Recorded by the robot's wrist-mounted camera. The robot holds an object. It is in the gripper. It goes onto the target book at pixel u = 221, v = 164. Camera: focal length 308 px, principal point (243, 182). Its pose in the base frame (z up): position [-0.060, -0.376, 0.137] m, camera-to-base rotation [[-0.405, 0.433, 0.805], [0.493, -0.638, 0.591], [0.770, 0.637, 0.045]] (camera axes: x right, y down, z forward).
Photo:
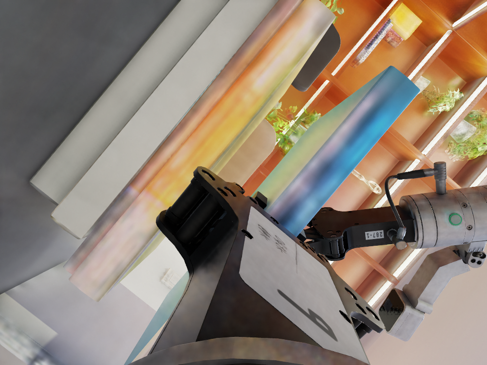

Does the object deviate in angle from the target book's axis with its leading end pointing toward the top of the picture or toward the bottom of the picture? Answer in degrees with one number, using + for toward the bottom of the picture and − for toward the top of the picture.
-0.9
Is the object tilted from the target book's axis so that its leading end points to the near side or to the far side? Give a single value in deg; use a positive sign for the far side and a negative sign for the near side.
1.4
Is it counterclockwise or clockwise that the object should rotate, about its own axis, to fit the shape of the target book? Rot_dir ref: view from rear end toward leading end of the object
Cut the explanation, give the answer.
Clockwise
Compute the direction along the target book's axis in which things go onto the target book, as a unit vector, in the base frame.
[0.00, 0.00, -1.00]
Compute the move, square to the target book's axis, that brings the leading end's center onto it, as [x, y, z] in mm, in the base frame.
[-2.7, 26.8, 0.0]
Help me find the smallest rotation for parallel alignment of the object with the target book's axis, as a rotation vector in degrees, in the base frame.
[-1, 1, 0]
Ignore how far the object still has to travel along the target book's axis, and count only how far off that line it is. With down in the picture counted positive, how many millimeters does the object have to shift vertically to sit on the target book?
-24 mm
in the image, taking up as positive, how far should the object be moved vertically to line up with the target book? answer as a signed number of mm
+24 mm
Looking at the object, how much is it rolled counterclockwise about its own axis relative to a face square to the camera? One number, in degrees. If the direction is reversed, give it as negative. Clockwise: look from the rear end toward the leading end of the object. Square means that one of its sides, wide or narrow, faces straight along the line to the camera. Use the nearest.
5.3
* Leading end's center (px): (240, 219)
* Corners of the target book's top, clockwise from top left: (337, 15), (284, 93), (155, 249), (97, 303)
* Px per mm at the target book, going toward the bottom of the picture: 1.2
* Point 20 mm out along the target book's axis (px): (240, 180)
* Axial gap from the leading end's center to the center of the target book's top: 38 mm
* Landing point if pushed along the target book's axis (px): (201, 187)
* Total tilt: 1.6°
